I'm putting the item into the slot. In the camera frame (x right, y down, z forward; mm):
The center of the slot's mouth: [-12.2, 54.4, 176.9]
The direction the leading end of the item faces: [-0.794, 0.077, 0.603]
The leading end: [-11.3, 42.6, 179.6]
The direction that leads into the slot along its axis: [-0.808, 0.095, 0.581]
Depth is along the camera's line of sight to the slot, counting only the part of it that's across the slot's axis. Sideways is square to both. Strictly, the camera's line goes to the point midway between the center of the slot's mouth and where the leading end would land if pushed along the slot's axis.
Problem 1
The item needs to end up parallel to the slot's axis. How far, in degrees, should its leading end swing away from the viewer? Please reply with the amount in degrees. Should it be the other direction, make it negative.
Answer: -1
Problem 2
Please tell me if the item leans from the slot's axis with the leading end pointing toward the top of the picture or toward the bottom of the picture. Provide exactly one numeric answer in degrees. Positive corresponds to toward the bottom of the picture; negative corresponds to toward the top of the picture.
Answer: -1
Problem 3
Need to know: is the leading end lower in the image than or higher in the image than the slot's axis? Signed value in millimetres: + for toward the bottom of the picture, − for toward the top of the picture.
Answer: -12.2
